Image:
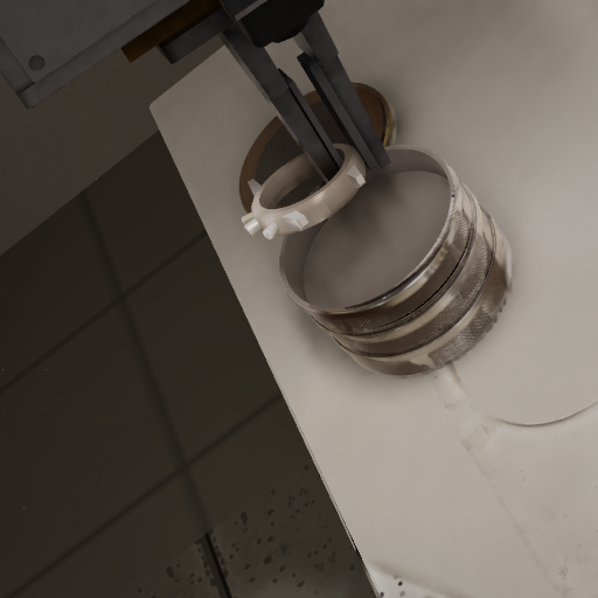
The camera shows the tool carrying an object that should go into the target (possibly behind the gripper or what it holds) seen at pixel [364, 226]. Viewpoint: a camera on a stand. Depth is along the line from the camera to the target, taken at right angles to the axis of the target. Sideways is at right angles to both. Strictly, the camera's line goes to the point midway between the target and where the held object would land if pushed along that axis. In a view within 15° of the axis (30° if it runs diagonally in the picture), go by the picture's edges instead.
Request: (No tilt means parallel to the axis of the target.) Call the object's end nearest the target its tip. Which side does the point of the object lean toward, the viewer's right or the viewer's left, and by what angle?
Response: The viewer's left, 9°

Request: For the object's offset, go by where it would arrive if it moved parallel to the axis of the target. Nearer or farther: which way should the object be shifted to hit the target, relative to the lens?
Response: Nearer

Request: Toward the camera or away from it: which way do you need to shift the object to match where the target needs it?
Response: Toward

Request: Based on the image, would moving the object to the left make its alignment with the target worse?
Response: Yes

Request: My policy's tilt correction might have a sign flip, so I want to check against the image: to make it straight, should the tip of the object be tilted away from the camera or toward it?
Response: The tip should be tilted away from the camera.

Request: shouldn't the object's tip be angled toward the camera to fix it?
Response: no
